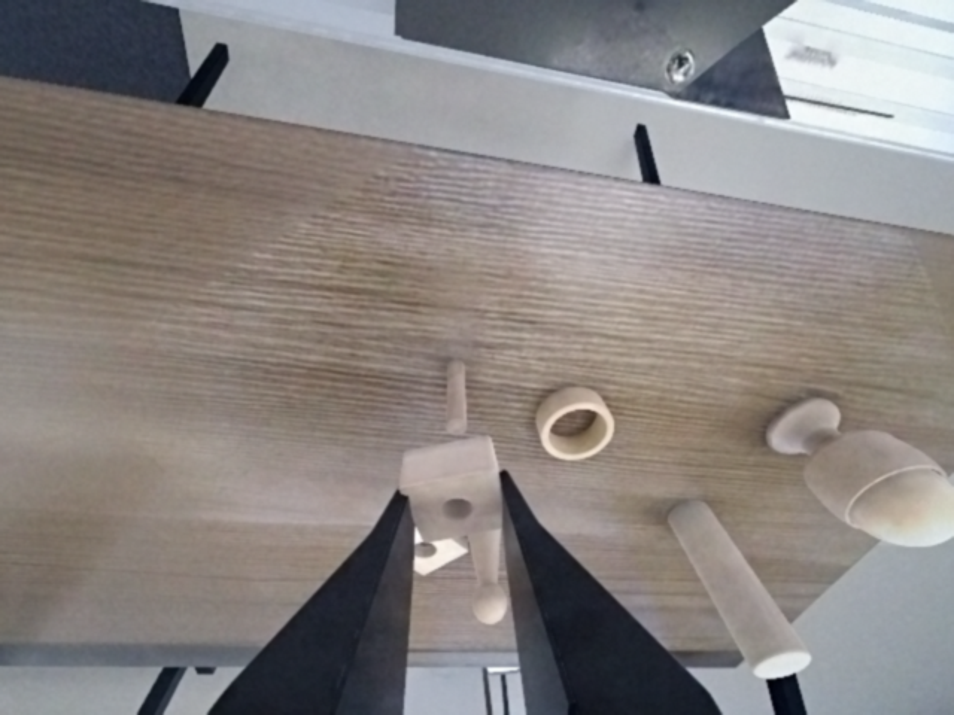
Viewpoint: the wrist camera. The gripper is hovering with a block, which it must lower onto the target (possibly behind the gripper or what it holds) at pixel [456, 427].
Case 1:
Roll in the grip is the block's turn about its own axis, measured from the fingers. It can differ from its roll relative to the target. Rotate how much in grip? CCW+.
-10°
